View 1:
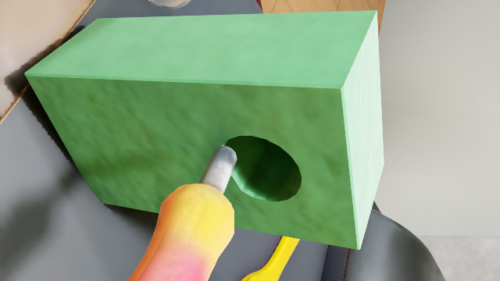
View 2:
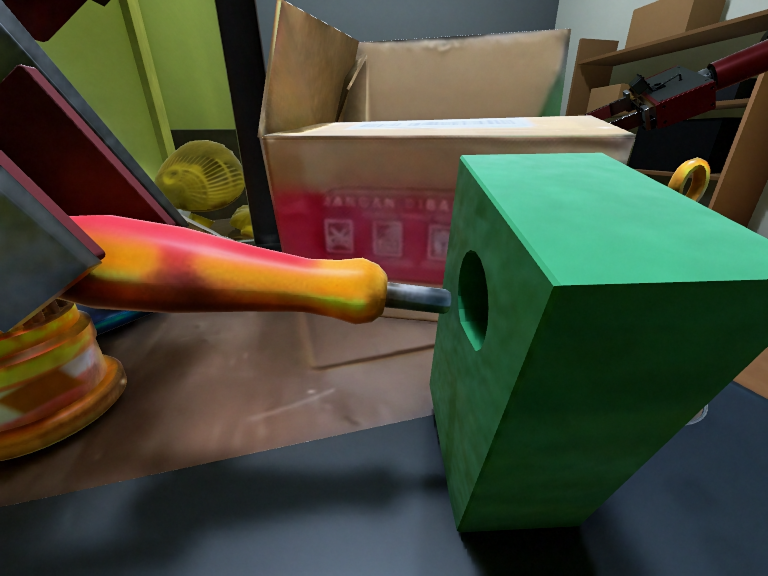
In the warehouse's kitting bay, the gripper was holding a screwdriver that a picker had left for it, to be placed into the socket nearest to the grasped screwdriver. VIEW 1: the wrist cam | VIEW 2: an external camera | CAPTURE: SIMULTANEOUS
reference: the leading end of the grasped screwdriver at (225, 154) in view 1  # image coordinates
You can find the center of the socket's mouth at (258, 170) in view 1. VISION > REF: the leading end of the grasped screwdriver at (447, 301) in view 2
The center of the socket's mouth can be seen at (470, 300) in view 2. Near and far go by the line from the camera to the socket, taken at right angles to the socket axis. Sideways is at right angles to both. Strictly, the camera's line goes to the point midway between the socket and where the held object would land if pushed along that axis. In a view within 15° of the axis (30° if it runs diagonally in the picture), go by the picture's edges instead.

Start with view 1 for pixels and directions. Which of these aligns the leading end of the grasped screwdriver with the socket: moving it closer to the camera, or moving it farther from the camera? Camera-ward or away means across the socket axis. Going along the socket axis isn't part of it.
Farther
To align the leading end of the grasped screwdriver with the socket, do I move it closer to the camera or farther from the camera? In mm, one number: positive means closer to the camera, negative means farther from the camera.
-2
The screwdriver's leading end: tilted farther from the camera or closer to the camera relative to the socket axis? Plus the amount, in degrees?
Farther, 7°
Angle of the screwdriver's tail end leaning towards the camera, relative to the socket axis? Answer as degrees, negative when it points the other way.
7
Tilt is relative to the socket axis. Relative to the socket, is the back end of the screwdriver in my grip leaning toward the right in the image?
Yes
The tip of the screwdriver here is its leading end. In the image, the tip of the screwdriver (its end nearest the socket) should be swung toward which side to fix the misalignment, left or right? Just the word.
right
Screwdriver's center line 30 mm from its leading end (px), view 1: (184, 248)
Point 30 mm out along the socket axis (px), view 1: (207, 264)
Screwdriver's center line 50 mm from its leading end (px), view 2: (243, 277)
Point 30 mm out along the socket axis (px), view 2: (336, 305)
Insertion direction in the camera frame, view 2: [1.00, -0.03, 0.03]
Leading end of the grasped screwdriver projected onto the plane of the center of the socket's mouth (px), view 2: (460, 301)
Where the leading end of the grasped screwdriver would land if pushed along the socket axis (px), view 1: (231, 146)
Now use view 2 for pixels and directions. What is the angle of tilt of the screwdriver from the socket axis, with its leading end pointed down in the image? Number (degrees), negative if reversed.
8
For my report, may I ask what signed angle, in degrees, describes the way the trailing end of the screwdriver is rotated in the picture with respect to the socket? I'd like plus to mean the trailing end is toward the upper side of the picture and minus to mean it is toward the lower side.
+8°
